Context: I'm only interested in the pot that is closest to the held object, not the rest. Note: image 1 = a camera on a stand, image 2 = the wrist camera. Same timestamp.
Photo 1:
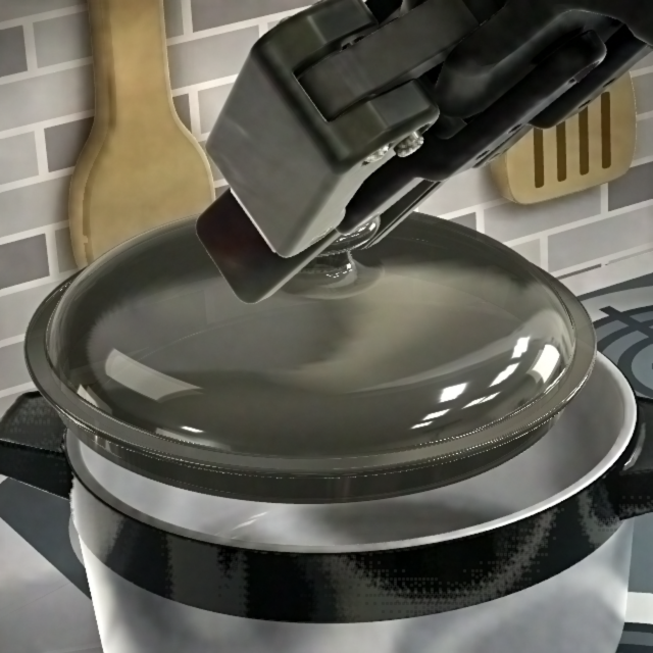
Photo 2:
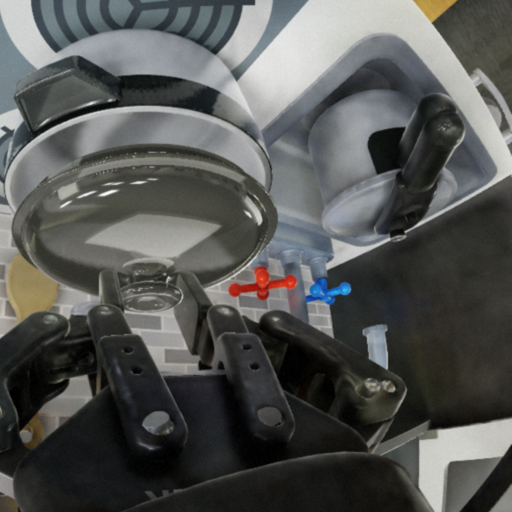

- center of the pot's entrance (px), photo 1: (350,411)
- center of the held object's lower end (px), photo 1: (310,374)
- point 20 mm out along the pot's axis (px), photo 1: (345,327)
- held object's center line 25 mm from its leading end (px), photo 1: (310,270)
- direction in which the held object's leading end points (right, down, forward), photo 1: [0.00, 0.90, 0.45]
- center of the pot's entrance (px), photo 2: (139,201)
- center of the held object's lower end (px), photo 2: (144,224)
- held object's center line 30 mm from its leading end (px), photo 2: (148,283)
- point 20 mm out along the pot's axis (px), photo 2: (141,240)
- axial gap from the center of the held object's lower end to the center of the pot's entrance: 8.1 mm
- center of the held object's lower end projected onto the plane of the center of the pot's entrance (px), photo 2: (143,209)
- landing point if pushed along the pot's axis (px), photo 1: (313,408)
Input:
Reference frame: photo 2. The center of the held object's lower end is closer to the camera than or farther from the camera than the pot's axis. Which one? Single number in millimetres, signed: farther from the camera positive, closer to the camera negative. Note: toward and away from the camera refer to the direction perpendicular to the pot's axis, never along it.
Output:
8.4
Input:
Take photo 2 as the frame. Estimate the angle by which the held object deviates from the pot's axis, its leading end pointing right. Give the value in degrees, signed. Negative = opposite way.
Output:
-1
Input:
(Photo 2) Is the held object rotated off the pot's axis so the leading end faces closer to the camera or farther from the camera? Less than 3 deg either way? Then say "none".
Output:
farther
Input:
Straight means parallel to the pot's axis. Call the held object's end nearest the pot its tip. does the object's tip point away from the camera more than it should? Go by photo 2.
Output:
yes
